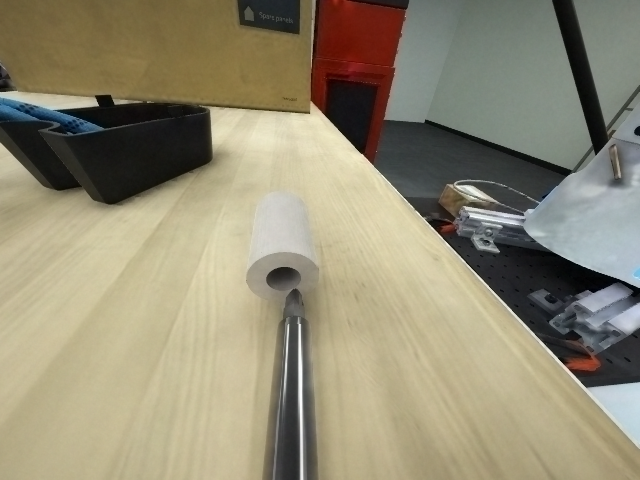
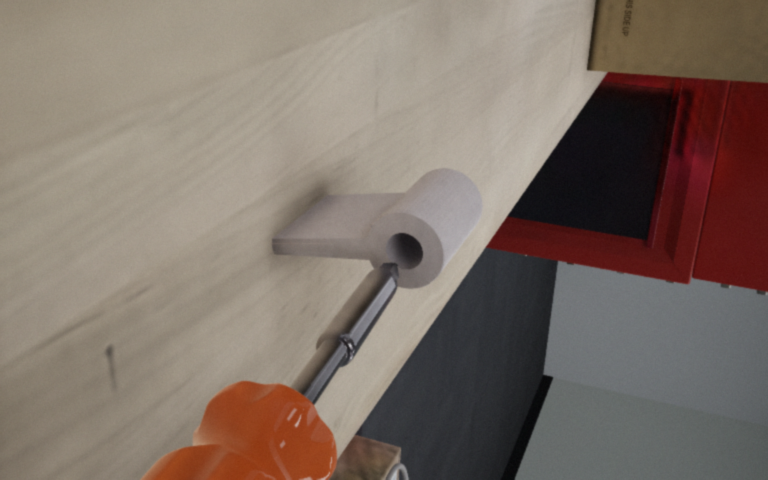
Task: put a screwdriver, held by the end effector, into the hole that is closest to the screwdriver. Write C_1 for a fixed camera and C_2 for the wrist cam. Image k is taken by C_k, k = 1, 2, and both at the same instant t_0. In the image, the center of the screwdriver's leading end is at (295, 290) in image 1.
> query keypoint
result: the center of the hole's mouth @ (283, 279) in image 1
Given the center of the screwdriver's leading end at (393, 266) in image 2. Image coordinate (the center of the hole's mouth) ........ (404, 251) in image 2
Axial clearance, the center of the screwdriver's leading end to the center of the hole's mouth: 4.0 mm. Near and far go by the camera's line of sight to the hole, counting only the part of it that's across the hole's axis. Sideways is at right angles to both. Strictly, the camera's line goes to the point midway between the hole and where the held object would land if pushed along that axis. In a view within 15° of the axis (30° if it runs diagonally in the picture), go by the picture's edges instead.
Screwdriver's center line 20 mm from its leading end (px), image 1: (293, 342)
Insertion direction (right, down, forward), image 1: [-0.15, -0.61, 0.78]
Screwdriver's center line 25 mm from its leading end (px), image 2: (372, 295)
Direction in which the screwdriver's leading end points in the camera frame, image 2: [0.25, -0.31, 0.92]
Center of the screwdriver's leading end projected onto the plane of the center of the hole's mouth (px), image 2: (398, 261)
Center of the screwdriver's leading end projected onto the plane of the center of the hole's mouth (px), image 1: (294, 282)
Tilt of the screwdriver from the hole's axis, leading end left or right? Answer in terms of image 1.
Right
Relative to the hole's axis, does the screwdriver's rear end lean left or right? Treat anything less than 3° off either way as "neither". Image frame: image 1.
Left
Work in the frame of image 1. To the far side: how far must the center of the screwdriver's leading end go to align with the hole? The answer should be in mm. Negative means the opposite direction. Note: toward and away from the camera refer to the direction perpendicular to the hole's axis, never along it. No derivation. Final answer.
-2
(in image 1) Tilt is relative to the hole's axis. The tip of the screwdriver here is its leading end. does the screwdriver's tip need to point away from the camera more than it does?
no
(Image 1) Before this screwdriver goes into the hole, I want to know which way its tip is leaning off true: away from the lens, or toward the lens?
Away from the lens
